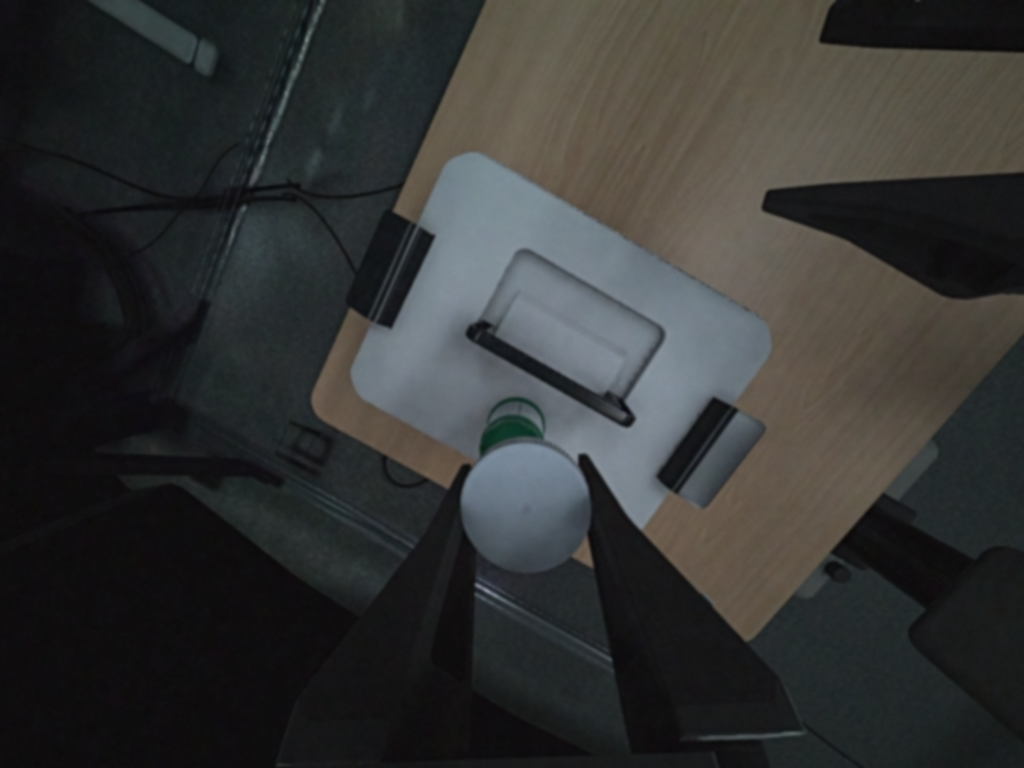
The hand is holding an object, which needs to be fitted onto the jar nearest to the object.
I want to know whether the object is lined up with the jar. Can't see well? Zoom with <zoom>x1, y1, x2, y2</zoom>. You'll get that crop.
<zoom>370, 270, 670, 570</zoom>
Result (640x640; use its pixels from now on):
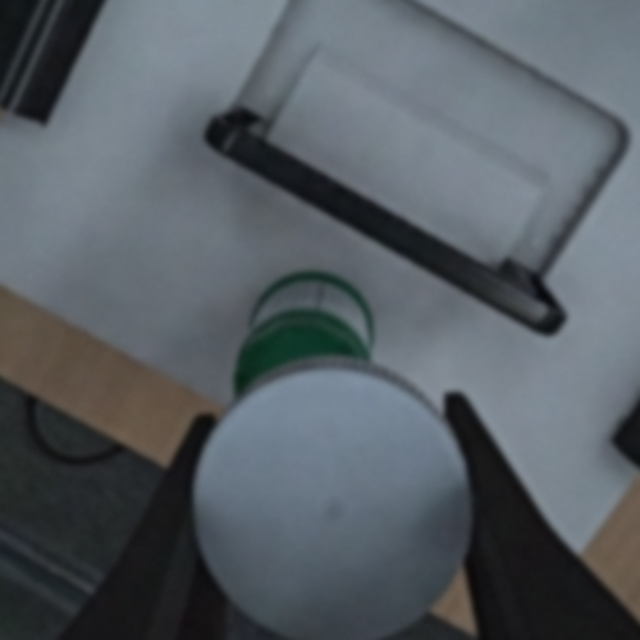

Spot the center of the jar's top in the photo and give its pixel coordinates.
(301, 391)

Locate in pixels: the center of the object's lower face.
(332, 486)

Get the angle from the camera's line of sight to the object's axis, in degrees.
19

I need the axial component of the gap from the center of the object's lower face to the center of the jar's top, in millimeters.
67.0

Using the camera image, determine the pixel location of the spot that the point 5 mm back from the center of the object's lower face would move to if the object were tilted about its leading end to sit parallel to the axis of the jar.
(332, 503)

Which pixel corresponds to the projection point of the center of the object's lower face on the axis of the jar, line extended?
(274, 552)

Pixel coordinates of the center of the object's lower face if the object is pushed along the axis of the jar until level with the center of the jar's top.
(339, 346)

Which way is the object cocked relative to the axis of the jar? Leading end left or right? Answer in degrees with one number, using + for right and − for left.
+2

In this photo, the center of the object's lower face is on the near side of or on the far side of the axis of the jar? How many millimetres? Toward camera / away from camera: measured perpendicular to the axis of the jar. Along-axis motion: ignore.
12.8 mm to the near side

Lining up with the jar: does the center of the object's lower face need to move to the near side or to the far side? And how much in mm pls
12.8 mm to the far side

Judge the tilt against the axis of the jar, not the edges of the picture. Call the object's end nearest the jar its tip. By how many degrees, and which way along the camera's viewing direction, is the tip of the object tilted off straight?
10° away from the camera

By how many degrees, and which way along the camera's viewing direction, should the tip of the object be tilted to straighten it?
10° toward the camera
